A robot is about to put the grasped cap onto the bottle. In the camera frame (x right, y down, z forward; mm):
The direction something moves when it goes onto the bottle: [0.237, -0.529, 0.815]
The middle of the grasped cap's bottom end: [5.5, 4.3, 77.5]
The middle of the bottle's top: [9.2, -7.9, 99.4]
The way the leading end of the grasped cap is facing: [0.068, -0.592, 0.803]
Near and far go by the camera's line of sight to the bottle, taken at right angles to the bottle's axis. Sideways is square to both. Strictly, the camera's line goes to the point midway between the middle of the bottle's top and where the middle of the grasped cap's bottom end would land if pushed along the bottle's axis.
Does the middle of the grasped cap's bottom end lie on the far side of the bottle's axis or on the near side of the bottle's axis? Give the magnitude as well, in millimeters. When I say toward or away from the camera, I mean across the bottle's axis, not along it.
Near side, 2.1 mm

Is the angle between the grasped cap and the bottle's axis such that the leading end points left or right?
Left

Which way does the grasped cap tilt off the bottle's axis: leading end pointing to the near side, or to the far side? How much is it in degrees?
Near side, 1.2°

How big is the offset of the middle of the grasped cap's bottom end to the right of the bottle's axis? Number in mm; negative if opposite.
1.9
